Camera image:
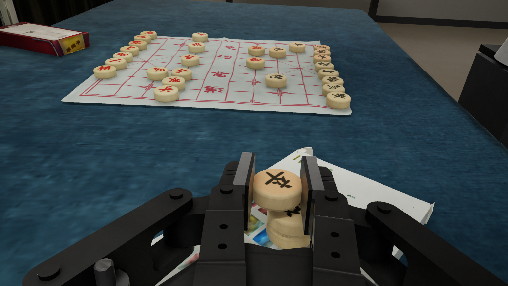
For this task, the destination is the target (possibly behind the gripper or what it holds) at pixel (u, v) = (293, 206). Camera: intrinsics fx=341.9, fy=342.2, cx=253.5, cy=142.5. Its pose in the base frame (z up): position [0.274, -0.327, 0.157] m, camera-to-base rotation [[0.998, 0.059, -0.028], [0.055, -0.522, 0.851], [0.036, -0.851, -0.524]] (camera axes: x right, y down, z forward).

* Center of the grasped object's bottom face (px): [276, 197]
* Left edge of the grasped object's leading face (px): [251, 194]
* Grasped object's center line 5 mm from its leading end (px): [276, 188]
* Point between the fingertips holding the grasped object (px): [277, 177]
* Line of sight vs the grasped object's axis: 55°
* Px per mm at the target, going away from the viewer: 1.3
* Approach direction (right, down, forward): [-0.04, 0.85, 0.52]
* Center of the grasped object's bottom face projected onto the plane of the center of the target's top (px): [275, 204]
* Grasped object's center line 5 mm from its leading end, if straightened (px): [276, 189]
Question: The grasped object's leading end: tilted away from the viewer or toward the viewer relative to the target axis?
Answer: Toward
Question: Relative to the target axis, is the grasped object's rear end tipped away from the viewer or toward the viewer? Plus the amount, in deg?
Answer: Away, 5°
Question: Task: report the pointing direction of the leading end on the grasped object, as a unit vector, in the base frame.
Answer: [0.01, -0.08, -1.00]
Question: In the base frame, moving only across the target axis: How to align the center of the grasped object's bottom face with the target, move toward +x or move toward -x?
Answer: +x
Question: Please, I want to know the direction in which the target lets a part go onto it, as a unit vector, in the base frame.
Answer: [0.00, 0.00, -1.00]
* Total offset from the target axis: 9.0 mm
